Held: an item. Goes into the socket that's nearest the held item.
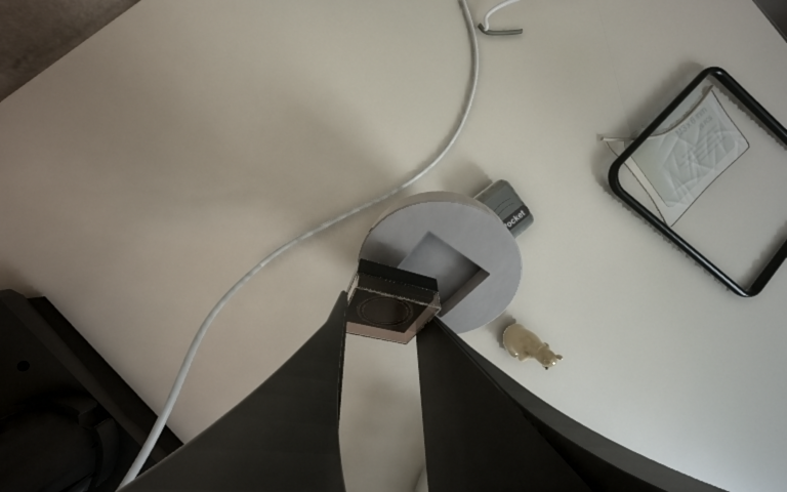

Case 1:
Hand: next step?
Tilt the item's tail end 8° to the left and 15° nearer to the camera, pivoting on its leading end. Turn it 12° clockwise, as seen from its tail end. Move the item 26.6 mm to the right and 4.8 mm nearer to the camera. Then slide it straight in.

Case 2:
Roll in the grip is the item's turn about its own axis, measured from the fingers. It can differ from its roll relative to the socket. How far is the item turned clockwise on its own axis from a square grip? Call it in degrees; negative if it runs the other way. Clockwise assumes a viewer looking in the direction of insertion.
0

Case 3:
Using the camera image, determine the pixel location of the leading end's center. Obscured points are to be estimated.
(386, 291)

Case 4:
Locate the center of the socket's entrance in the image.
(435, 278)

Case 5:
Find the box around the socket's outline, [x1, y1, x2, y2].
[384, 230, 491, 318]

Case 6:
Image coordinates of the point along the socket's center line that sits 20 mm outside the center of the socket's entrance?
(436, 301)

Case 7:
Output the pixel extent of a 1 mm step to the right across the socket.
1.8

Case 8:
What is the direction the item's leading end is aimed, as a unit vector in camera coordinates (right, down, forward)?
[0.02, -0.68, 0.74]

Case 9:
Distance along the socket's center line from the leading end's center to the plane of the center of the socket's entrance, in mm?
11.2 mm

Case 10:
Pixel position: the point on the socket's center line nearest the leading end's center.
(435, 290)

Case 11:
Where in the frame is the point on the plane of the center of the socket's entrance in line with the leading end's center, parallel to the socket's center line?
(389, 279)
